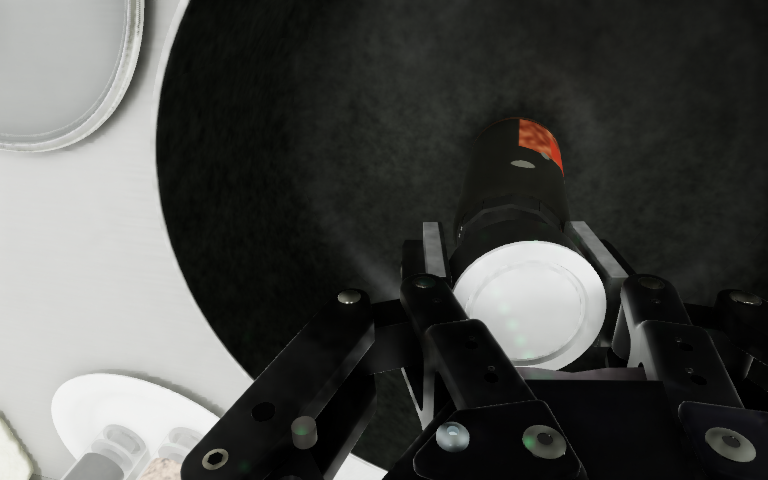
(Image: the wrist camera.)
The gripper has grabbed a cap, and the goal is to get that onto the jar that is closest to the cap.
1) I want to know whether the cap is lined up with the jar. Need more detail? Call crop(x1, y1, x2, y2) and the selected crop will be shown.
crop(380, 130, 640, 390)
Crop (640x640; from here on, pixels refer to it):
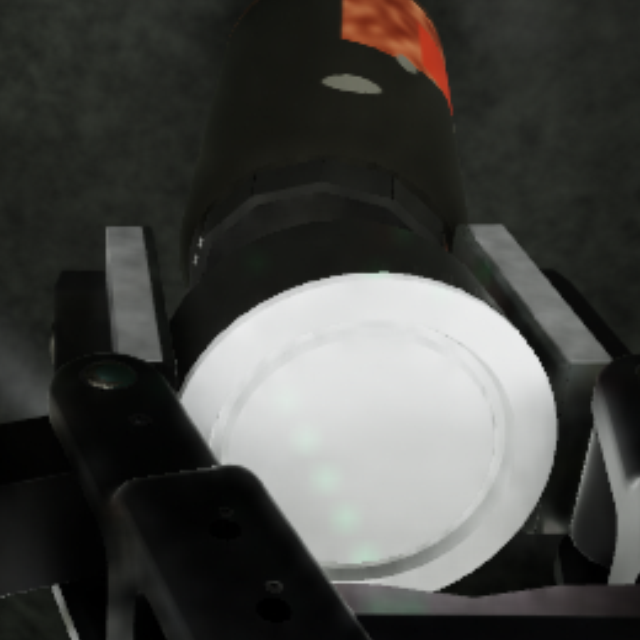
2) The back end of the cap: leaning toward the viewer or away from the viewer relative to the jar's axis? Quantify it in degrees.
Toward, 8.1°
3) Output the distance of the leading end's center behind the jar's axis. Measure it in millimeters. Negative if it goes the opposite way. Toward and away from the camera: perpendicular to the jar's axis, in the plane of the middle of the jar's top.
-3.4
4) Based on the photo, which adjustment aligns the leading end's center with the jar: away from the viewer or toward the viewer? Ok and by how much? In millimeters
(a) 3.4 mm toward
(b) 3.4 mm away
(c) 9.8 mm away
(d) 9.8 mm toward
b
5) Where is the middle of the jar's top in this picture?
(318, 297)
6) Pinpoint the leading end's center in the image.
(327, 380)
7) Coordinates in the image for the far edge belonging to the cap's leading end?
(325, 525)
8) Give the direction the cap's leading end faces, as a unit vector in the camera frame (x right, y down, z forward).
[0.03, -0.40, 0.92]
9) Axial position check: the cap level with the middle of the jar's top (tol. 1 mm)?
No
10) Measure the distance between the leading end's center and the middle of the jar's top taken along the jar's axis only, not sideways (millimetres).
23.5 mm
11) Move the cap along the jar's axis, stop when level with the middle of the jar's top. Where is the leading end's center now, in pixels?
(330, 277)
